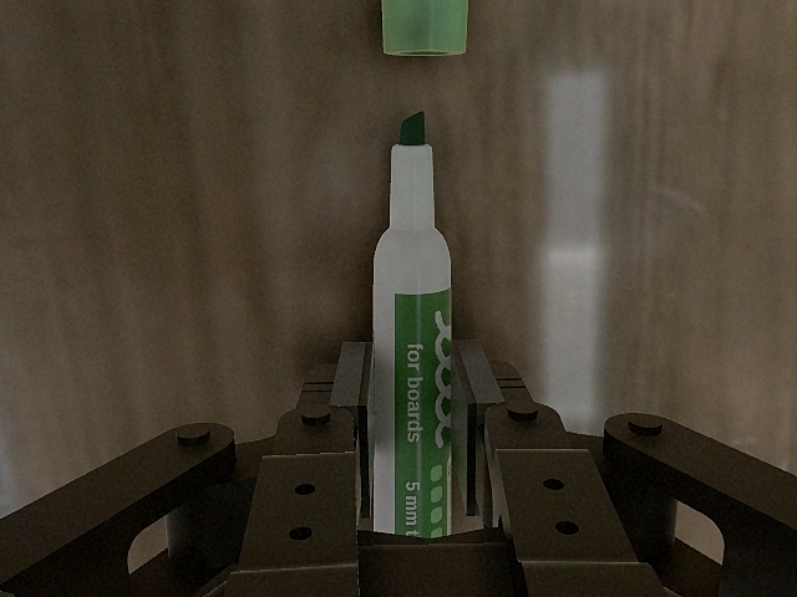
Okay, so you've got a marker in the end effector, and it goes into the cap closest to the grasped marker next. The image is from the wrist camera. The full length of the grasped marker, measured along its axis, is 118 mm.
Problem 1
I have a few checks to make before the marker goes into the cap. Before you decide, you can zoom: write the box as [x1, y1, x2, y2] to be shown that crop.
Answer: [260, 0, 560, 300]
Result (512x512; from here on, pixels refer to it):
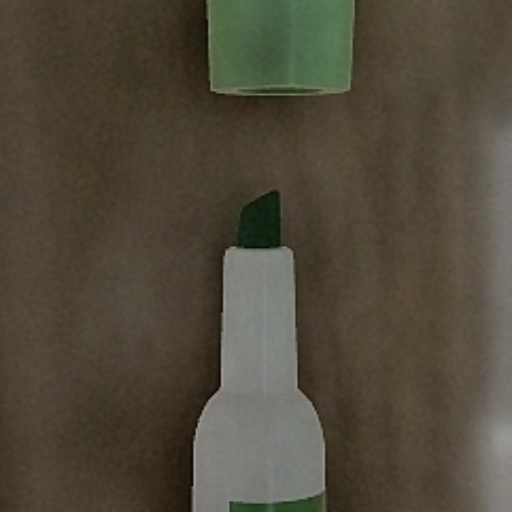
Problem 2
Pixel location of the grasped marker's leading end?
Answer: (265, 189)
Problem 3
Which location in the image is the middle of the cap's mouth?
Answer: (280, 90)
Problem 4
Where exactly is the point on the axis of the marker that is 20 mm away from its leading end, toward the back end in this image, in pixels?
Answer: (265, 363)
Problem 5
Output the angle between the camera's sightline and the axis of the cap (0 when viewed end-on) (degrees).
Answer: 86
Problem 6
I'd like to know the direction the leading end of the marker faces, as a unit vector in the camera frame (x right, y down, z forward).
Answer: [-0.01, -0.97, -0.25]
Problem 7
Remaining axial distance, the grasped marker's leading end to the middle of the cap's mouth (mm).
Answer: 10.7 mm
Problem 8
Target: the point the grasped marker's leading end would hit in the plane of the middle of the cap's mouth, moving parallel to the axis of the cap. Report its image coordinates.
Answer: (266, 91)
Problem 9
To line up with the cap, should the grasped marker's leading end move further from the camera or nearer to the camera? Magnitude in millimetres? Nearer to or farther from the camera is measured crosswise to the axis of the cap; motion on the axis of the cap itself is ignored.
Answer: Hard to tell from this view: probably between 7.0 mm nearer and 7.0 mm further. I'd look again from closer, or from another side.
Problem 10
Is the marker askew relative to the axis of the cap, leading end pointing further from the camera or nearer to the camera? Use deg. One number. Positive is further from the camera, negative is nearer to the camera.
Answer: 1
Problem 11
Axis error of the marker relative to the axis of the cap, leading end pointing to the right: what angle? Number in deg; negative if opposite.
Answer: 0
